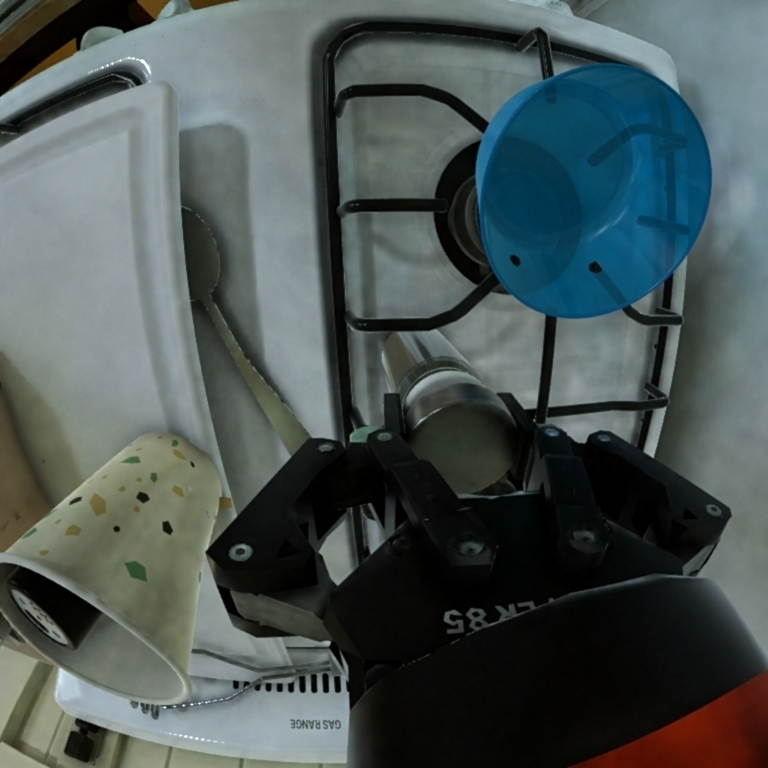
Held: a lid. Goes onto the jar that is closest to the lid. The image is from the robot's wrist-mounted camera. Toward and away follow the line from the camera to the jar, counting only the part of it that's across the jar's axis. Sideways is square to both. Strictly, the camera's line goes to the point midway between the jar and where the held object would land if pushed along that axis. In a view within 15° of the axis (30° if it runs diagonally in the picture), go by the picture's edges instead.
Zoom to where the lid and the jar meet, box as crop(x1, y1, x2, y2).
crop(360, 340, 540, 520)
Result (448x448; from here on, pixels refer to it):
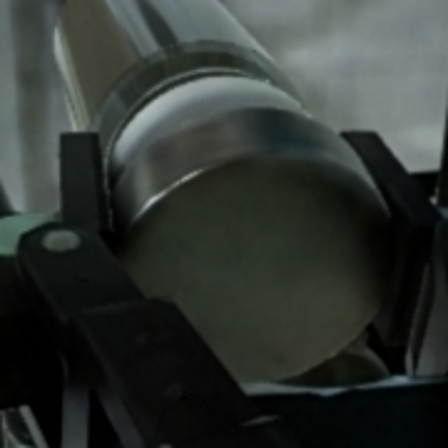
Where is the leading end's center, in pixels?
(239, 227)
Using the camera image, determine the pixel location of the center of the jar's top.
(224, 198)
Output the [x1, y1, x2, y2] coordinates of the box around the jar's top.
[108, 88, 334, 298]
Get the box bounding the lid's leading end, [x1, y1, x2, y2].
[101, 105, 370, 333]
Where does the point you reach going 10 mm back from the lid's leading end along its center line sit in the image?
(251, 265)
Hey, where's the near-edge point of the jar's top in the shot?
(173, 102)
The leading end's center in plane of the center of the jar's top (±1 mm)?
No
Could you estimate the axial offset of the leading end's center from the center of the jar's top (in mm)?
10.2 mm
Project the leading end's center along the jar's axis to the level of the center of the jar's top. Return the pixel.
(224, 199)
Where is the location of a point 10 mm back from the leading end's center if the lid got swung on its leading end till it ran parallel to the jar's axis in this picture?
(255, 258)
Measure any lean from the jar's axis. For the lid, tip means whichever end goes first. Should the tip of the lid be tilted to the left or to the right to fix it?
The tip should be tilted to the left.
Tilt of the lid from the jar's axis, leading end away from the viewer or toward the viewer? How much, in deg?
Toward, 5°
